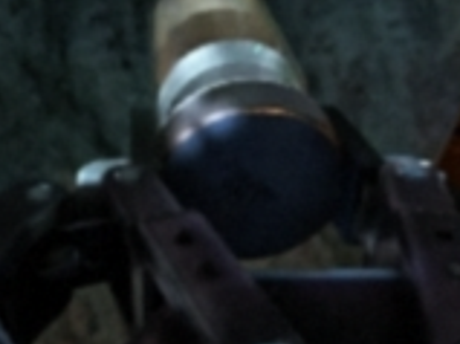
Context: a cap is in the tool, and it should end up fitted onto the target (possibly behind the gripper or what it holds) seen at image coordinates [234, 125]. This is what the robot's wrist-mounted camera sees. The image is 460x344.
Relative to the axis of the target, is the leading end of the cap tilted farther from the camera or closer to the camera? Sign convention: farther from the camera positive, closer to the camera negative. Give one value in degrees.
2

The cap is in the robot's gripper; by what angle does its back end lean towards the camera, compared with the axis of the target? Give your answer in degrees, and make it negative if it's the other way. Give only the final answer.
2

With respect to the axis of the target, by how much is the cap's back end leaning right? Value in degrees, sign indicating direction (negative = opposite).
1
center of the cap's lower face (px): x=241, y=157
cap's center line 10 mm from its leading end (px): x=247, y=179
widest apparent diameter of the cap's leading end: 182 px
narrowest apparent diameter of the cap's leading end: 148 px
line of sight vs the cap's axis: 34°
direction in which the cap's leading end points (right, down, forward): [0.03, -0.49, 0.87]
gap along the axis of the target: 12.3 mm
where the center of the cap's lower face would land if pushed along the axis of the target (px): x=234, y=132
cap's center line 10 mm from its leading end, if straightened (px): x=247, y=180
